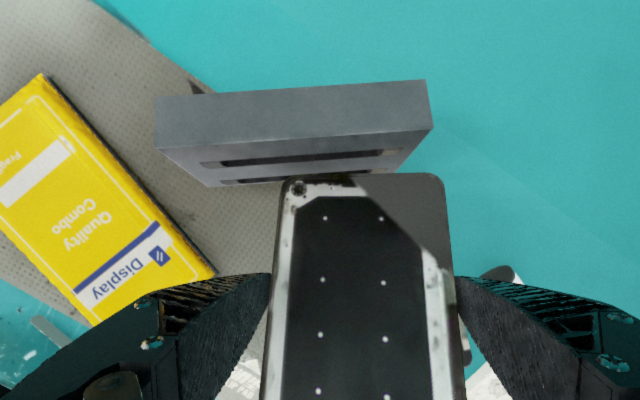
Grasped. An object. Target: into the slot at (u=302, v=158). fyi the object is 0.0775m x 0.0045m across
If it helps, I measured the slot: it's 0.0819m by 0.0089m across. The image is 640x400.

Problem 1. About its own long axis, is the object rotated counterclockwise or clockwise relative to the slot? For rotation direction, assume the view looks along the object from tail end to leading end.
counterclockwise
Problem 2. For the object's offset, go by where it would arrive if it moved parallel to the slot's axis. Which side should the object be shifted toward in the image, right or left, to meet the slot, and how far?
Left, 27.4 mm
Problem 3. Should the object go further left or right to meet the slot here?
left
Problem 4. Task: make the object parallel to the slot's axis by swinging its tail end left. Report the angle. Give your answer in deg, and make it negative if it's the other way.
-7
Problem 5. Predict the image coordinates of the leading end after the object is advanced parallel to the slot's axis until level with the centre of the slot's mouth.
[356, 151]
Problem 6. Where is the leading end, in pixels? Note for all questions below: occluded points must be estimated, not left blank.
[359, 175]
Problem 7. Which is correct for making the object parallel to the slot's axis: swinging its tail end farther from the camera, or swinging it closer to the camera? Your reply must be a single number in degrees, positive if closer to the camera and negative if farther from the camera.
-10
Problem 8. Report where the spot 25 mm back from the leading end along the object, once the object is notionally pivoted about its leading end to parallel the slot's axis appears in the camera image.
[365, 225]
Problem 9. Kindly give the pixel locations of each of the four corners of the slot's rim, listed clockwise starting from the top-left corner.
[218, 161], [384, 149], [380, 155], [224, 167]
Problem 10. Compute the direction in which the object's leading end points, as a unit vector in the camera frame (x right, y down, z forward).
[0.05, -0.93, 0.36]
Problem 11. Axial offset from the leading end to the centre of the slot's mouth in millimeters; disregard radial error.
12.1 mm
